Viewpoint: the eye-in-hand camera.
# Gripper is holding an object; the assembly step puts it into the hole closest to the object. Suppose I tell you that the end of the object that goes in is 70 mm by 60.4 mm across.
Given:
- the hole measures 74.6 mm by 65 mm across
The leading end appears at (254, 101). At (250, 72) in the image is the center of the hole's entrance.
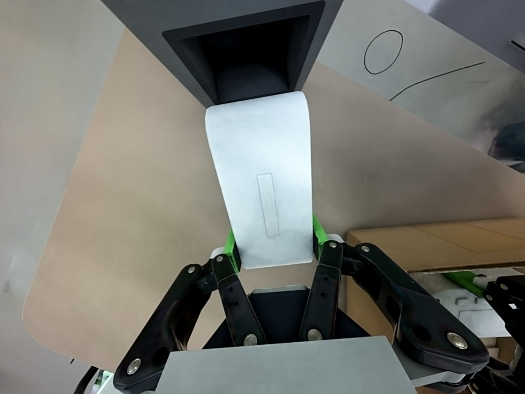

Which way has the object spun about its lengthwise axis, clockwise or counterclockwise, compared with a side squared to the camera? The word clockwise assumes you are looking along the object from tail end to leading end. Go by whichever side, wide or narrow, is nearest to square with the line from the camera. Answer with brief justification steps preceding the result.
Across its leading end, its midline runs from (214, 108) to (296, 93)
Square to the camera, that would run from (214, 108) to (296, 94)
So it's rolled about 2° counterclockwise
Answer: Counterclockwise
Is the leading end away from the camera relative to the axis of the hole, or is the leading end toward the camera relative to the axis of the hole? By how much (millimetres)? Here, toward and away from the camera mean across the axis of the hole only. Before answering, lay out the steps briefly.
Leading end at (254, 101), hole at (250, 72)
Gap along the axis ≈ 18.3 mm
Pushed straight in, it lands at (250, 73)
Its miss has a component of 0.2 px away from the camera
Scale that way ≈ 0.84 px/mm
Offset = 0.2 / 0.84 = 0.2 mm
Answer: 0.2 mm away
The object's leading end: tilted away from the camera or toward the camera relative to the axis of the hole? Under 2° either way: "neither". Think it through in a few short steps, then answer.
If it were straight, the object would be seen about 69° from end-on
It's seen about 84° from end-on
Its tail end leans 84 - 69 = 15° away from the camera, so its leading end points toward the camera
Answer: Toward
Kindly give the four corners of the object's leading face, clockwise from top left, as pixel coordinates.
(204, 105), (303, 88), (291, 97), (221, 110)
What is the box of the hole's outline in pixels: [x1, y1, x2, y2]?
[176, 13, 312, 102]
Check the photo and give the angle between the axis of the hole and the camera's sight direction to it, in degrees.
62
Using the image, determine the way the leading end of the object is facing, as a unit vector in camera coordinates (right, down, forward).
[-0.15, -0.90, -0.42]
